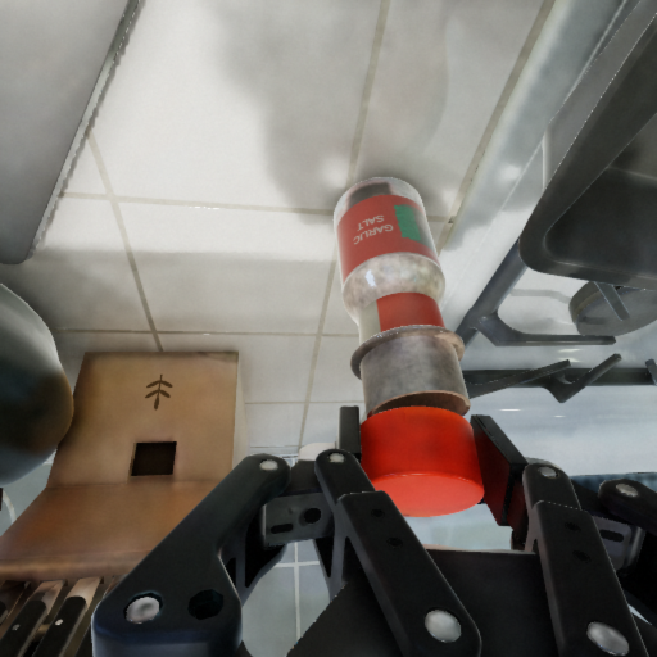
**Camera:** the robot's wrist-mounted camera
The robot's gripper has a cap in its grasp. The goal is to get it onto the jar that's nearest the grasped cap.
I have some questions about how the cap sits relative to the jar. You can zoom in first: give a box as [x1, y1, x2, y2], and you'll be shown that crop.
[340, 320, 520, 500]
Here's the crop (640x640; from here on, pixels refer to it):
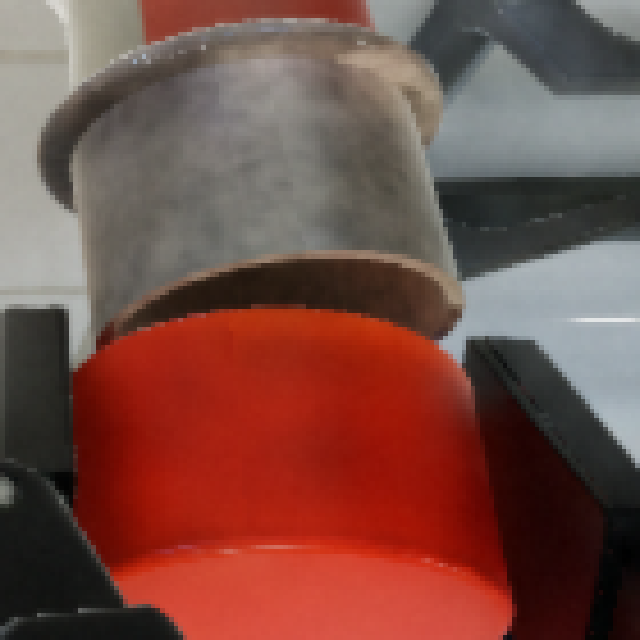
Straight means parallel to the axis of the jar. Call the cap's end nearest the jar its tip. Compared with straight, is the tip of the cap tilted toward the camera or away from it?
The tip is tilted 6.4° away from the camera.
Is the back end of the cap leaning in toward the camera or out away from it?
toward
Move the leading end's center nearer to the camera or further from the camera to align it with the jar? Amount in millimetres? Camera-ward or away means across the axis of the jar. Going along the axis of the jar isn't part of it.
nearer, 7.5 mm
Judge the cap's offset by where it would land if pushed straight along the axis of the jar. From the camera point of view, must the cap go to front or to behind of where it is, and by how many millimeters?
To front, 7.5 mm
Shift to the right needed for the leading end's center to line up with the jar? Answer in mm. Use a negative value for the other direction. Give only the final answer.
3.1
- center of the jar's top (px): (277, 333)
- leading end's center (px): (260, 407)
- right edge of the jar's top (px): (466, 303)
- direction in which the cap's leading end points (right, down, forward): [0.04, -0.77, 0.64]
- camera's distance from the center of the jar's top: 16.5 cm
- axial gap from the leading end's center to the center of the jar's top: 4.7 mm
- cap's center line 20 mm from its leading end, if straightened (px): (298, 602)
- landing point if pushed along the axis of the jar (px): (252, 365)
